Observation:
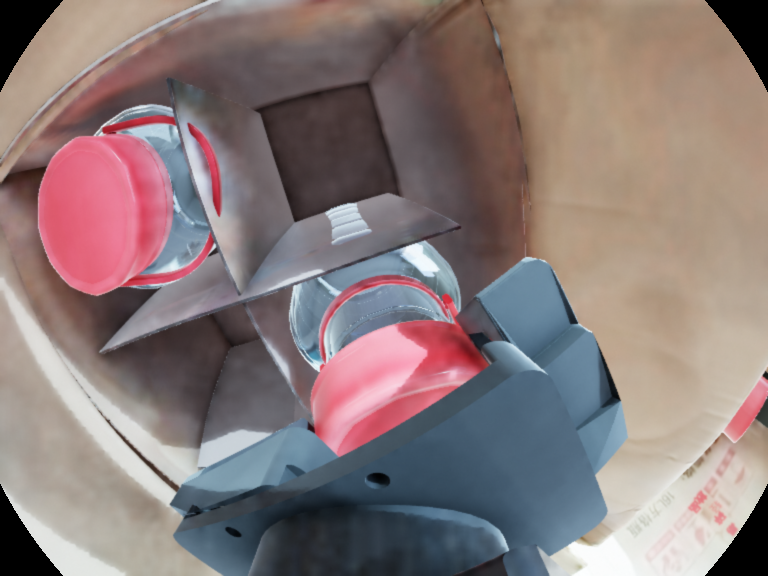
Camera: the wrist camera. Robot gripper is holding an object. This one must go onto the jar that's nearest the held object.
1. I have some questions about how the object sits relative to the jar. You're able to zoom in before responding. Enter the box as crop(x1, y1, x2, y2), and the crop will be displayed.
crop(270, 240, 540, 510)
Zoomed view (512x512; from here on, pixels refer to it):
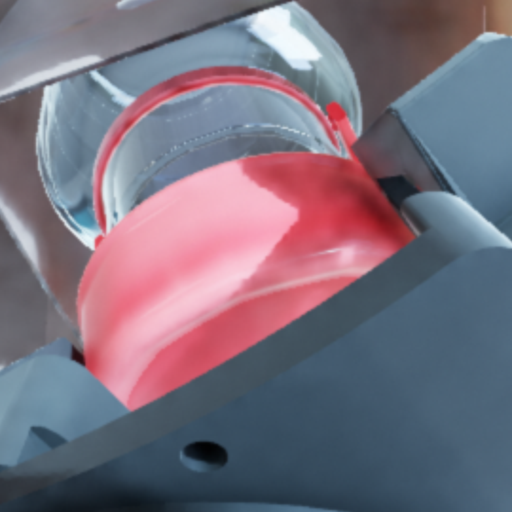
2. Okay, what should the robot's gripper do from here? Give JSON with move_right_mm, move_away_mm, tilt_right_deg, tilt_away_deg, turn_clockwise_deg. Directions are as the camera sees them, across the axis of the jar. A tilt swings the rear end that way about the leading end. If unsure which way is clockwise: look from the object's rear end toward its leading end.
{"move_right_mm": 1.6, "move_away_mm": 10.4, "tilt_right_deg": 0, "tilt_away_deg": -4, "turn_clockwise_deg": 0}
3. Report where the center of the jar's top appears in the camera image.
(240, 242)
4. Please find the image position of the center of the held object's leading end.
(255, 296)
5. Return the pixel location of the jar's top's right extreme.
(360, 195)
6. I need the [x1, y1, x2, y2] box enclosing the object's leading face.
[77, 151, 414, 393]
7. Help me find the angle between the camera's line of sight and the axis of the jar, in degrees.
42 degrees
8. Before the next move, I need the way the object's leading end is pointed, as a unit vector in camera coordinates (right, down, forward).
[-0.22, -0.46, 0.86]
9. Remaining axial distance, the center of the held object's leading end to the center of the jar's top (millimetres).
38.5 mm
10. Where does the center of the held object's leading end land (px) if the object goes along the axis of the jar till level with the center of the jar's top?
(229, 224)
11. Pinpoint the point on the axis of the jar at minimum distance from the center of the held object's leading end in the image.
(268, 314)
